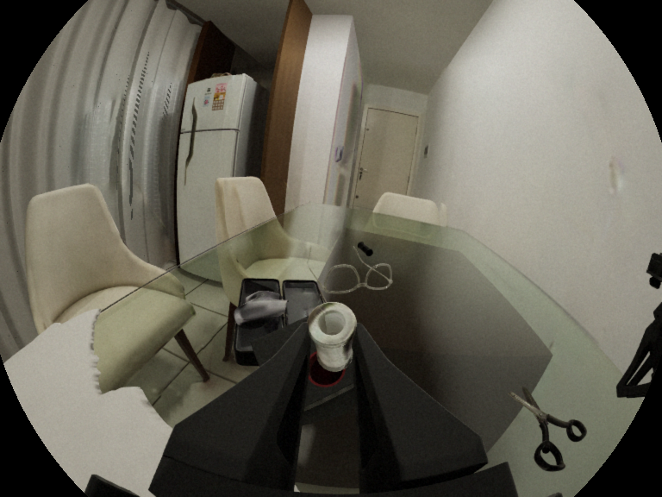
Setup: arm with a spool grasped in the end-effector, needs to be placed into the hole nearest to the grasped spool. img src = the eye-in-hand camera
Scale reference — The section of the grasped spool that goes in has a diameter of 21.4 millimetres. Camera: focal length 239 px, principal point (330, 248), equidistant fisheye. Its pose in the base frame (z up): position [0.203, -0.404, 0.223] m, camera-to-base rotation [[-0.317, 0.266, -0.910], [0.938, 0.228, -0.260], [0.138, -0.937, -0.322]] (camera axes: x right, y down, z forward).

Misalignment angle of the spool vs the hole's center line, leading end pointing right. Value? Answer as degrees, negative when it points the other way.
0
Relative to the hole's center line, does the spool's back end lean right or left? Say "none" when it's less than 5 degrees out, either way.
none
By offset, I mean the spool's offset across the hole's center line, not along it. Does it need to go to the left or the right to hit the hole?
left
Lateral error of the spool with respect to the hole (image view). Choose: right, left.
Right
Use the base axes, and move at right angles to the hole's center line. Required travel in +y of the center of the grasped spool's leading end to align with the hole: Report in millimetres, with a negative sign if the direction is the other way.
-8
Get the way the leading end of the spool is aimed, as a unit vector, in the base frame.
[-0.52, 0.01, -0.85]
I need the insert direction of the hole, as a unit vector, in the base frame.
[-0.53, 0.00, -0.85]
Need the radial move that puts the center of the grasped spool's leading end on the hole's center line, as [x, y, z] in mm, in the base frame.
[2.2, -8.5, -1.3]
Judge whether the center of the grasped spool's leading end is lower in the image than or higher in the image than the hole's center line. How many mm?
1 mm lower
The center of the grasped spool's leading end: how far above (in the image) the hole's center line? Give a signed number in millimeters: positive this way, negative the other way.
-1
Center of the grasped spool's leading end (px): (334, 355)
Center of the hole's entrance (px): (325, 367)
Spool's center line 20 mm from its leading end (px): (333, 345)
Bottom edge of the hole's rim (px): (325, 385)
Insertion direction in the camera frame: [0.05, 0.65, 0.76]
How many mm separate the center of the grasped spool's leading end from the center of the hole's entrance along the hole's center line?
Hard to tell when looking along the axis: roughly 30 to 50 mm. A look from the side would help.
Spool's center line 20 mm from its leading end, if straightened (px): (333, 345)
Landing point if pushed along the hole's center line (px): (336, 368)
